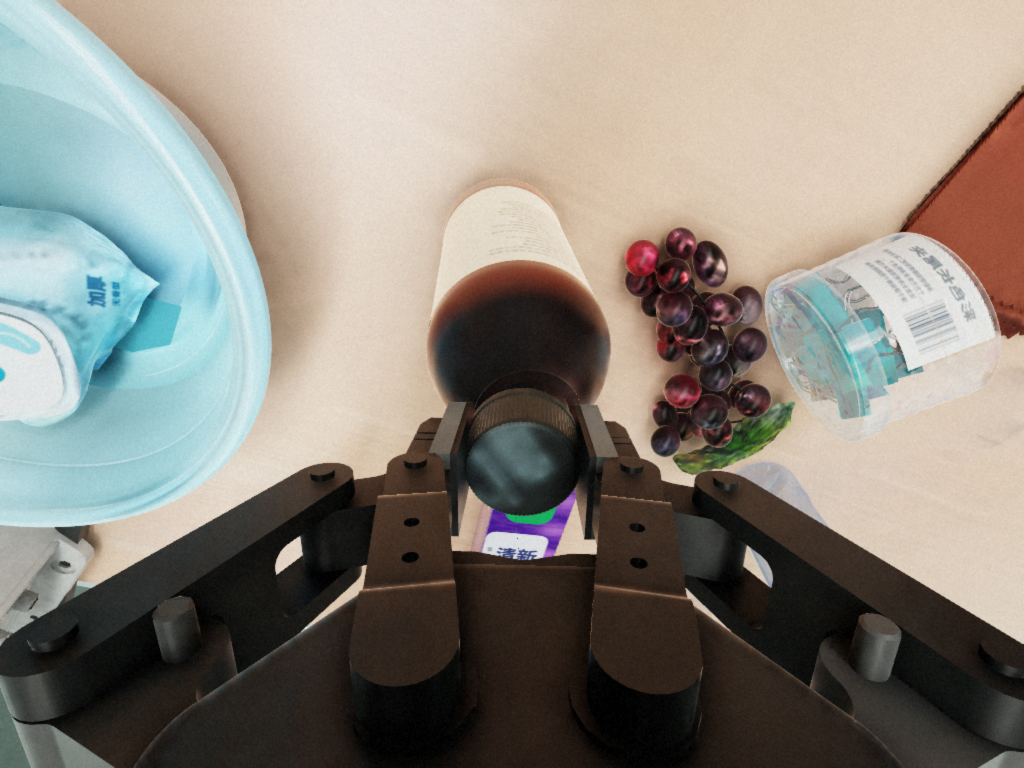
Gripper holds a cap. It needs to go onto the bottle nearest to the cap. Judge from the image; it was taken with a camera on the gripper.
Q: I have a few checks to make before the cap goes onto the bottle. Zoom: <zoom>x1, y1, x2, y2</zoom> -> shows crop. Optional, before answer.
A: <zoom>420, 310, 630, 520</zoom>
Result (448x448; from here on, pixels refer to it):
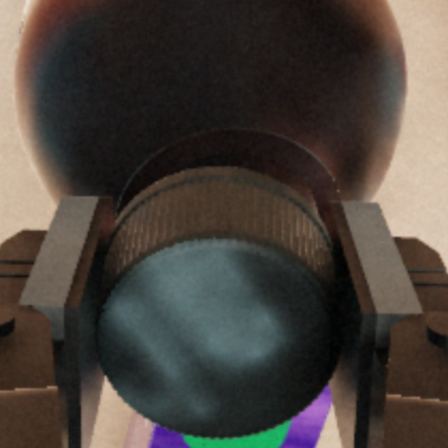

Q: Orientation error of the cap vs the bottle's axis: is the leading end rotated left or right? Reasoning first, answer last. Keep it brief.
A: Leading end at (219, 269)
10 mm back along its center line: (218, 310)
If it were straight, that would be at (225, 319)
The difference has a component of 5.4 px left
At about 7.96 px/mm, that's 5.4 / 7.96 = 0.7 mm
Its tail end leans asin(0.7 / 10) = 4° that way, so its leading end points right
Answer: right

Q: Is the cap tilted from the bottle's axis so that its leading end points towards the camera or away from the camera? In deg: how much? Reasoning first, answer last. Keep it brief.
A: If it were straight, the cap would be seen about 39° from end-on
It's seen about 31° from end-on
Its tail end leans 39 - 31 = 8° towards the camera, so its leading end points away from the camera
Answer: away, 8 deg

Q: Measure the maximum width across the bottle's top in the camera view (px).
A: 228 px

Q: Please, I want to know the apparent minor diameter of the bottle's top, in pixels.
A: 182 px

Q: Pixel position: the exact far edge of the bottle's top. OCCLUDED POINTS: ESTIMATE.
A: (241, 313)

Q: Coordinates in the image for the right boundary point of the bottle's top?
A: (344, 212)

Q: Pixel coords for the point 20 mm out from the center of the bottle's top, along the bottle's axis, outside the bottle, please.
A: (243, 323)

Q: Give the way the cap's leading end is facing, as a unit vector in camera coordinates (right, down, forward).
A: [0.02, -0.43, 0.90]

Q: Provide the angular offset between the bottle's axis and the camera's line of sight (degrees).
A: 37 deg

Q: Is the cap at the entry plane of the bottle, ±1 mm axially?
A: no

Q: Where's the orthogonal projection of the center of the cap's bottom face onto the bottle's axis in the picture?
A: (235, 268)

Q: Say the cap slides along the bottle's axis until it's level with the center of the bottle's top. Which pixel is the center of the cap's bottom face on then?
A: (213, 227)
